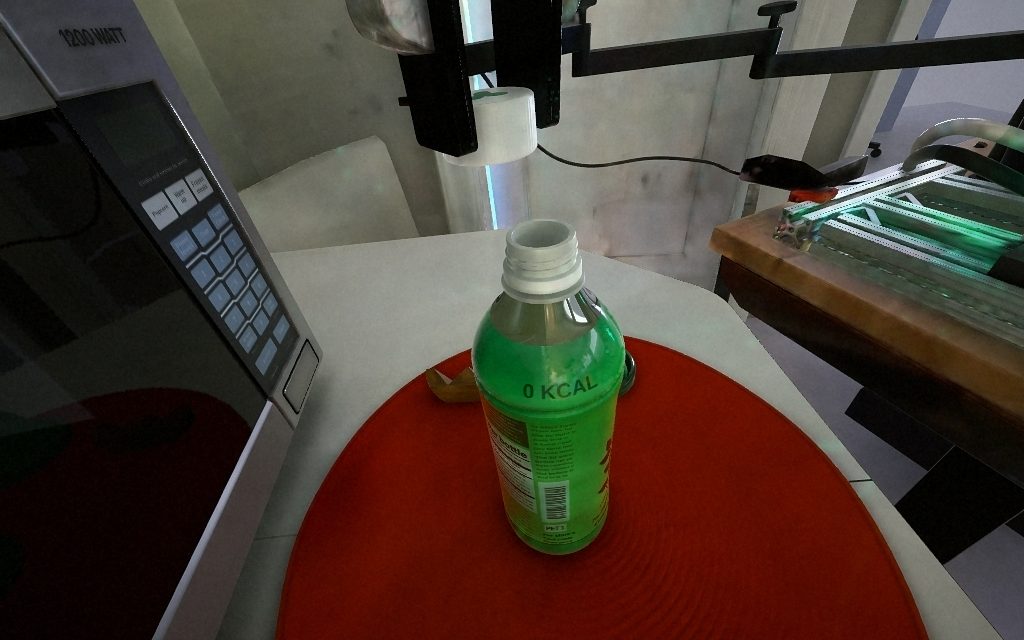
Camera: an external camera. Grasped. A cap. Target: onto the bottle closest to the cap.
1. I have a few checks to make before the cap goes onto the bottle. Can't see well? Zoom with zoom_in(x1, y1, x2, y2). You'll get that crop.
zoom_in(370, 70, 610, 310)
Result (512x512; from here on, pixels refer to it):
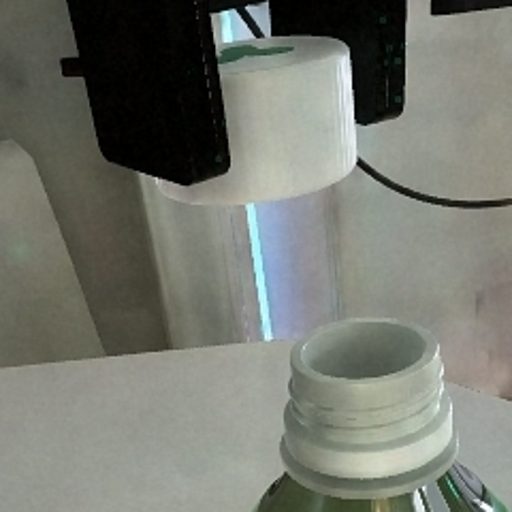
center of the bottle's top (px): (362, 348)
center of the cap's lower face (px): (257, 175)
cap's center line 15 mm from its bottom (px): (242, 64)
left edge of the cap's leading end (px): (158, 186)
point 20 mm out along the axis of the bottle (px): (356, 229)
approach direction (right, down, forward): [0.10, 0.78, 0.62]
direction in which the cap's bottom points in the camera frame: [0.10, 0.78, 0.61]
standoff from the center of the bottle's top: 29 mm
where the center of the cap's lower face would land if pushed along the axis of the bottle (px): (279, 348)

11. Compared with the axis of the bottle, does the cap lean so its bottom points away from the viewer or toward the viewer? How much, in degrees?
0°

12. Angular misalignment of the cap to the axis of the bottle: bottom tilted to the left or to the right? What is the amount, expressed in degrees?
0°

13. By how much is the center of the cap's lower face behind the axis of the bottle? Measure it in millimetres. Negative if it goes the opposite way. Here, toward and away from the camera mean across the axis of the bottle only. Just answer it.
3

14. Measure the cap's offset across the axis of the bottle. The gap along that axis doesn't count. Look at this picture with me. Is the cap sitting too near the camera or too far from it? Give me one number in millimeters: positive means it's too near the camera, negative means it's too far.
-3 mm

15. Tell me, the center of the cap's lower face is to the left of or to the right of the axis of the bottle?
left

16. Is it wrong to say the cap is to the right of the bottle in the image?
Yes
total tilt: 0°
